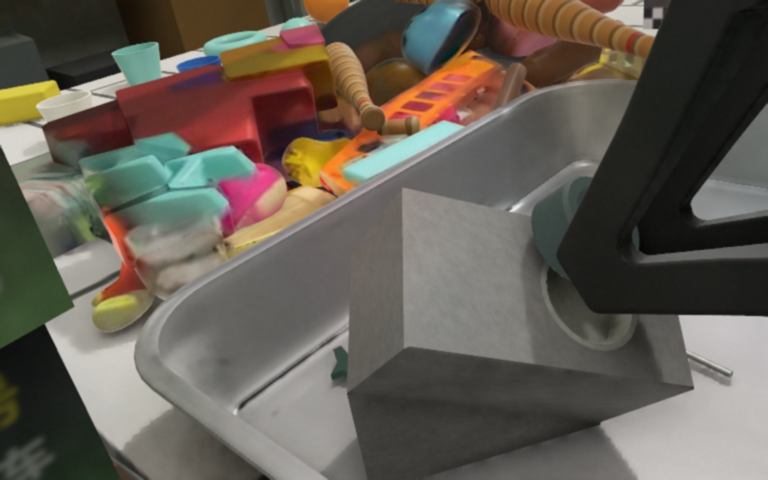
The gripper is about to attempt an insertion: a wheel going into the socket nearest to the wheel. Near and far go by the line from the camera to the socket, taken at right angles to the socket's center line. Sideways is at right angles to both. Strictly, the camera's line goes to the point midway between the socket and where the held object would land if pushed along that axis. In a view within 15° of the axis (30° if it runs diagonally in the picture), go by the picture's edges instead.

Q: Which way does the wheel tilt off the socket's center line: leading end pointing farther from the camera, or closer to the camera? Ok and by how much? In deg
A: Closer, 8 degrees

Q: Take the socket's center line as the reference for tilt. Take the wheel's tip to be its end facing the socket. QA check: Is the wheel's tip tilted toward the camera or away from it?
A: The tip is tilted 8° toward the camera.

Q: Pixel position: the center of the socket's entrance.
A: [590, 295]

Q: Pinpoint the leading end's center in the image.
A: [566, 241]

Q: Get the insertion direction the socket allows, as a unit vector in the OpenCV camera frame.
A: [-0.37, 0.44, 0.82]

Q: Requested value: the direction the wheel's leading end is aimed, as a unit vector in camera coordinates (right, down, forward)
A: [-0.50, 0.44, 0.74]

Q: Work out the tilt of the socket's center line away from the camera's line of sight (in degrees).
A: 45 degrees

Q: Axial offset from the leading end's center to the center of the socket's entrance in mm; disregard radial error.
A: 3 mm

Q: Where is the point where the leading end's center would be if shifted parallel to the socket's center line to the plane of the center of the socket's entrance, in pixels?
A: [559, 246]
